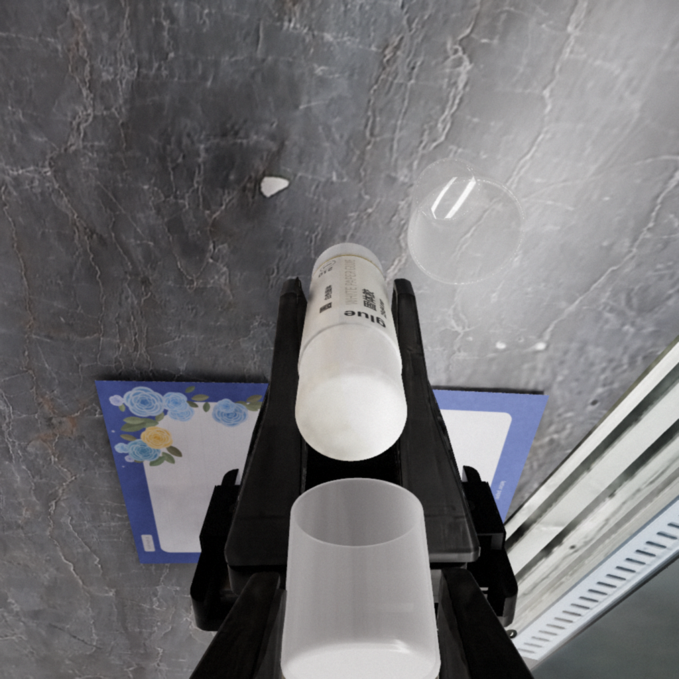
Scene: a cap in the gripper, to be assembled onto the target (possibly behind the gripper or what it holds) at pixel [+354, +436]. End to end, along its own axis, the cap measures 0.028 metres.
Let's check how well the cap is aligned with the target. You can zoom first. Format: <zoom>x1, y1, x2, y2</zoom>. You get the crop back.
<zoom>120, 299, 500, 679</zoom>
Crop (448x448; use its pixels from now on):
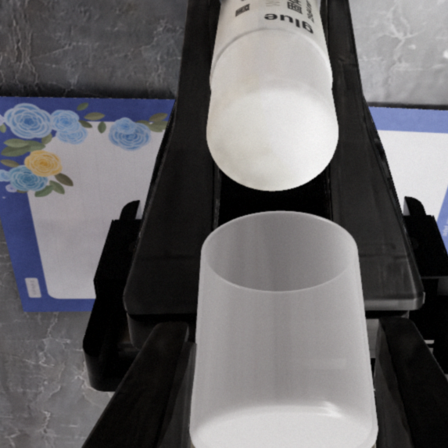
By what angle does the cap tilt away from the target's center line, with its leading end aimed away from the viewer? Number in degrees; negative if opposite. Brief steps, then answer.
If it were straight, the cap would be seen about 53° from end-on
It's seen about 60° from end-on
Its rear end leans 60 - 53 = 7° away from the viewer, so its leading end points toward the viewer
So: -7
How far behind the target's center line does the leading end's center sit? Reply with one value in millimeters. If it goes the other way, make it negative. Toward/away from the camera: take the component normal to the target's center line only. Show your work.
Leading end at (279,254), target at (276,162)
Gap along the axis ≈ 12.9 mm
Pushed straight on, it lands at (277,194)
Its miss has a component of 32.3 px away from the viewer
Scale that way ≈ 3.98 px/mm
Offset = 32.3 / 3.98 = 8.1 mm
So: +8.1
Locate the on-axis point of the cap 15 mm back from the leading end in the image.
(281,347)
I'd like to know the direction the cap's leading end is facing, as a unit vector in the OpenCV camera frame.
[0.00, -0.67, 0.74]
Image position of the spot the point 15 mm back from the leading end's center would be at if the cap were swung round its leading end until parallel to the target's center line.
(282,340)
